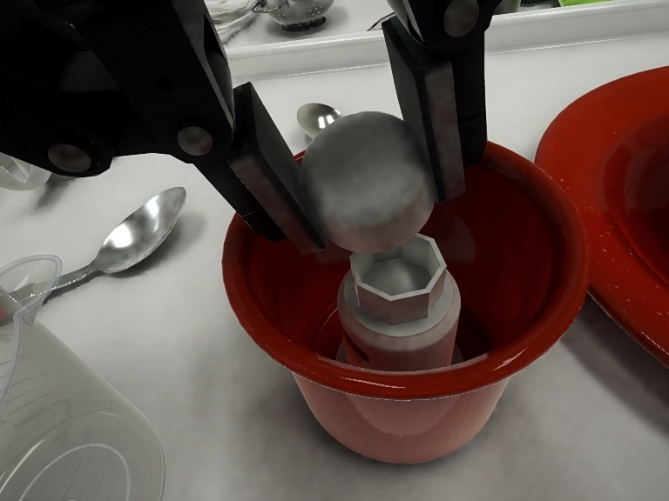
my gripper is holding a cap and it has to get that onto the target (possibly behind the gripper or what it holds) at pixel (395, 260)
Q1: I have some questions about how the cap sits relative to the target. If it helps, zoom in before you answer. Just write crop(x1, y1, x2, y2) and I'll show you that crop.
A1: crop(230, 40, 520, 330)
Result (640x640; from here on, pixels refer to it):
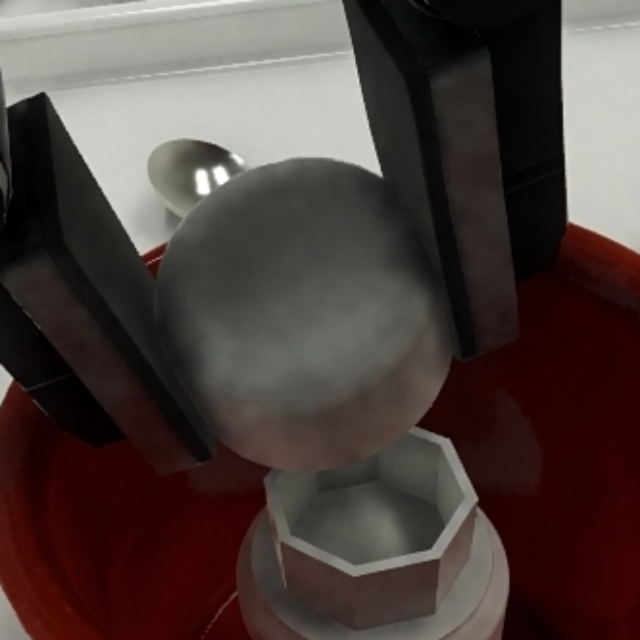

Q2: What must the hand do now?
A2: Swing the cap's back end 8 deg to the right and 23 deg further from the camera, pivoting on its bottom. Shift the cap 5.5 mm to the right and 8.3 mm nearer to the camera. Then push it straight on.

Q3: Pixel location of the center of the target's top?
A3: (365, 488)

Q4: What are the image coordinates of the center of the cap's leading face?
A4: (313, 340)

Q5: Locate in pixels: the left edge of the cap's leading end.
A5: (183, 356)

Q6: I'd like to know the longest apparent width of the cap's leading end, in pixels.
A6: 277

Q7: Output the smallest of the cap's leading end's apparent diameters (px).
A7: 243

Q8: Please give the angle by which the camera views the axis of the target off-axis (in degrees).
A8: 40

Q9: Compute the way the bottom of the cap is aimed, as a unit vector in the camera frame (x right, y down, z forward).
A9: [0.27, 0.30, 0.91]

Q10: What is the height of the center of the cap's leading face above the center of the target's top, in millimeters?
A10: 17.5

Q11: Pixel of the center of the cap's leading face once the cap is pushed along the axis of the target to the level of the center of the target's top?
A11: (320, 441)
